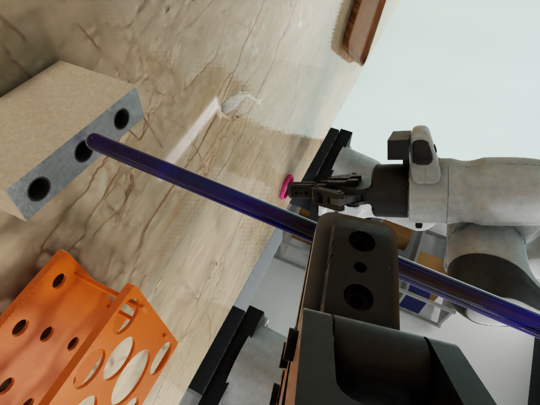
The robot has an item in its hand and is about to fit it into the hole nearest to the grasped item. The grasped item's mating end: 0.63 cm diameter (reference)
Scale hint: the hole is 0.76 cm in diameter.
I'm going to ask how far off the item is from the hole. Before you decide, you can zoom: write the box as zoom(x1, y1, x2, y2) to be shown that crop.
zoom(60, 90, 170, 200)
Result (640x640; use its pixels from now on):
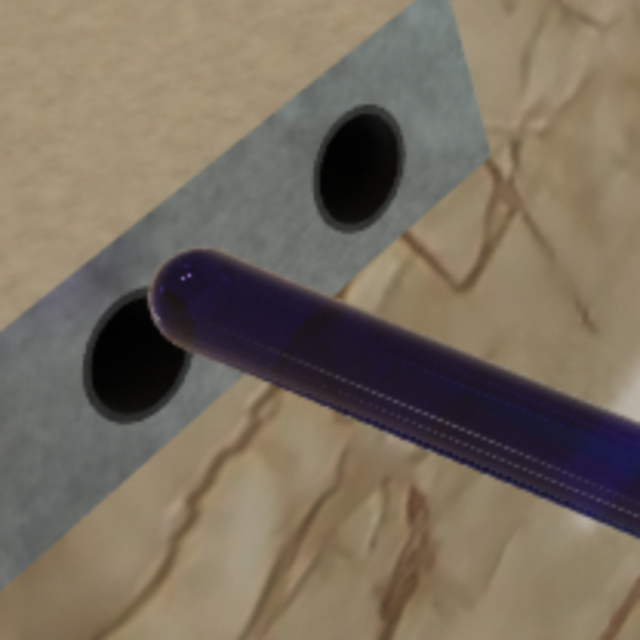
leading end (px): x=166, y=284
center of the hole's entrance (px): x=139, y=355
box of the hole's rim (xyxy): [90, 296, 186, 414]
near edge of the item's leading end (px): x=135, y=271
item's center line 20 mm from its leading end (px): x=434, y=395
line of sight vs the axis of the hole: 49°
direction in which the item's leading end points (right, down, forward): [-0.90, -0.36, 0.25]
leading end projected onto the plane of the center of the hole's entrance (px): x=137, y=273
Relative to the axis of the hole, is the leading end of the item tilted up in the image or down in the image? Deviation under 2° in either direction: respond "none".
none
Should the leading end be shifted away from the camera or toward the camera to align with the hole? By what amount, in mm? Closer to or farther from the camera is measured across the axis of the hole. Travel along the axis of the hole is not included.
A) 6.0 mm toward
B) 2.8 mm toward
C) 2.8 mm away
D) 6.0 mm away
C
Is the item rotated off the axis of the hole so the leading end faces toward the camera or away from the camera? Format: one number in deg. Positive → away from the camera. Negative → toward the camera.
-1
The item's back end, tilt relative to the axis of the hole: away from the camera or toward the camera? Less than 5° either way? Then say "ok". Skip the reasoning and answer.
ok
